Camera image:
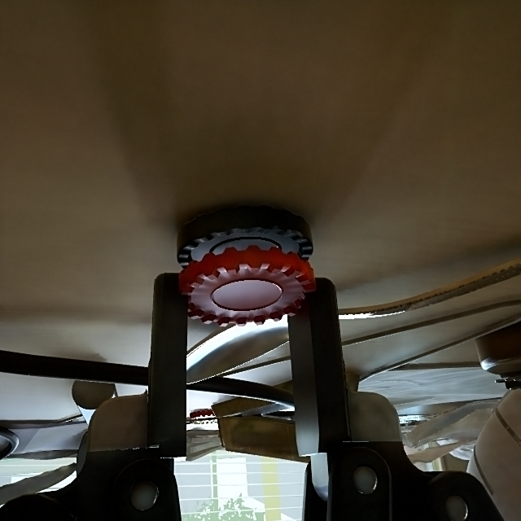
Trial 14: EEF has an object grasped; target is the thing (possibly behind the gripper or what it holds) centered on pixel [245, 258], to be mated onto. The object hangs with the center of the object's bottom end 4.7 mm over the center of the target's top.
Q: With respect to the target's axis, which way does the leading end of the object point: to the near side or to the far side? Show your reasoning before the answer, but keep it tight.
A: If it were straight, the object would be seen about 69° from end-on
It's seen about 63° from end-on
Its back end leans 69 - 63 = 6° to the near side, so its leading end points to the far side
Answer: far side

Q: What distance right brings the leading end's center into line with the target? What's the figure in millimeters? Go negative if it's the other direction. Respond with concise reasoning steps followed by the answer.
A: Leading end at [245, 280], target at [245, 258]
Gap along the axis ≈ 4.7 mm
Pushed straight on, it lands at [244, 261]
Its miss has a component of 1.7 px left
Scale that way ≈ 4.24 px/mm
Offset = 1.7 / 4.24 = 0.4 mm
Answer: +0.4

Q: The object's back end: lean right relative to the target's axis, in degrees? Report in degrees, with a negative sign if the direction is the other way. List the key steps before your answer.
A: Leading end at [245, 280]
10 mm back along its center line: [248, 319]
If it were straight, that would be at [248, 321]
The difference has a component of 0.4 px right
At about 4.45 px/mm, that's 0.4 / 4.45 = 0.1 mm
Its back end leans asin(0.1 / 10) = 1° that way, so its leading end points left
Answer: +1

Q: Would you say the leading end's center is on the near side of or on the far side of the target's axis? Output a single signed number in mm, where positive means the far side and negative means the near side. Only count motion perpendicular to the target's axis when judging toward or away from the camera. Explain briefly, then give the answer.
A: Leading end at [245, 280], target at [245, 258]
Gap along the axis ≈ 4.7 mm
Pushed straight on, it lands at [244, 261]
Its miss has a component of 2.9 px to the far side
Scale that way ≈ 1.65 px/mm
Offset = 2.9 / 1.65 = 1.8 mm
Answer: +1.8
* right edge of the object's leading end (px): [313, 274]
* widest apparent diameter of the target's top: 136 px
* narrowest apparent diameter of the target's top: 54 px
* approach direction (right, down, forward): [-0.08, -0.92, 0.39]
